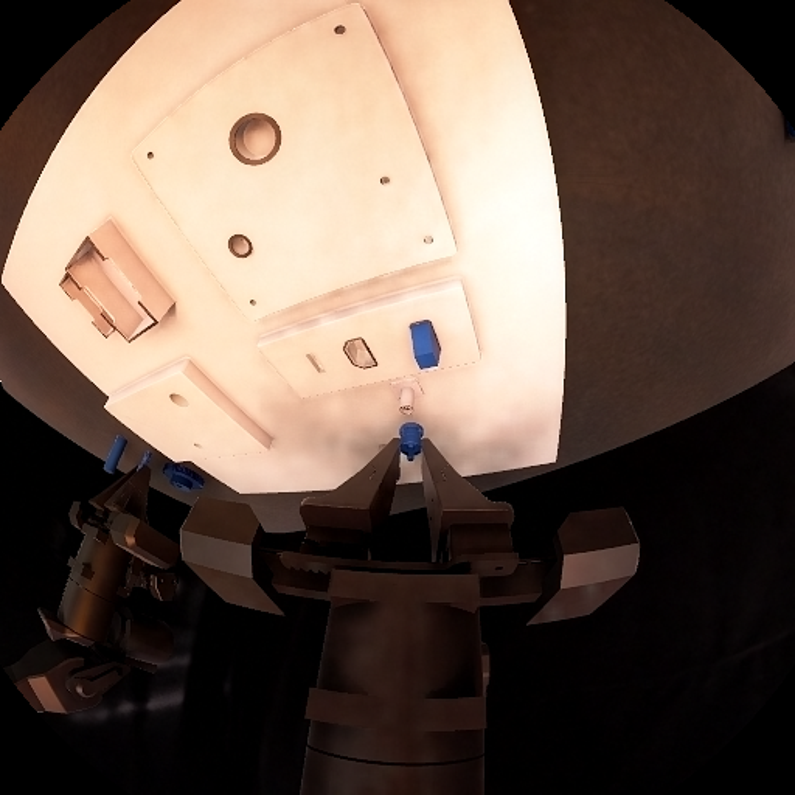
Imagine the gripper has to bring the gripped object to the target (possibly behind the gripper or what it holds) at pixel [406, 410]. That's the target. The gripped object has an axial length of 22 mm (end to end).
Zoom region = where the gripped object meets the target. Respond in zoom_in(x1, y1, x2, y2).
zoom_in(350, 330, 510, 490)
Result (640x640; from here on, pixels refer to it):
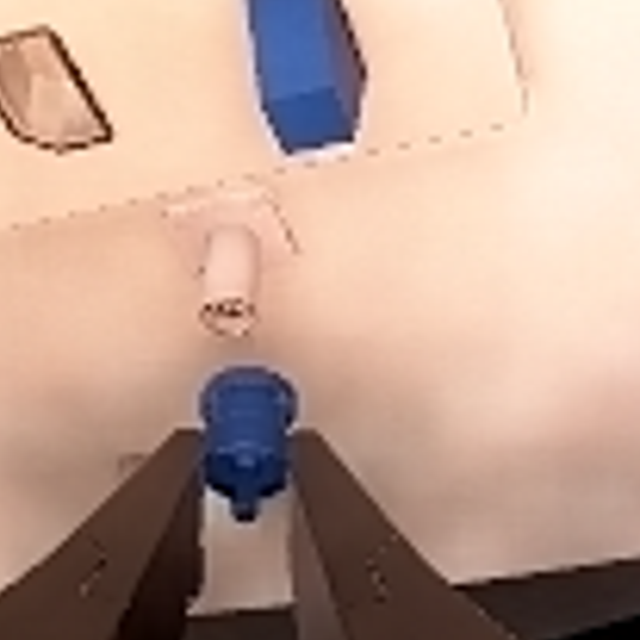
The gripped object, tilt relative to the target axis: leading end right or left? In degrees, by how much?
0 degrees
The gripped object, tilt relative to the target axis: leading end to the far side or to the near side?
Far side
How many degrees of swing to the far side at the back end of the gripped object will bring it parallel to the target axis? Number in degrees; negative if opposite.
8
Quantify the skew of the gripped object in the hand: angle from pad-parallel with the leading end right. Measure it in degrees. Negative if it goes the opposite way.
0
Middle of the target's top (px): [229, 319]
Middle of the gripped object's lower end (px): [248, 397]
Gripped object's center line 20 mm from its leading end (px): [244, 505]
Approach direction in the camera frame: [0.05, -0.78, 0.62]
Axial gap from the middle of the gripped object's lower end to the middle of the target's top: 11.3 mm
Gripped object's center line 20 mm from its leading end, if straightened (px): [245, 516]
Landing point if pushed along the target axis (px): [250, 335]
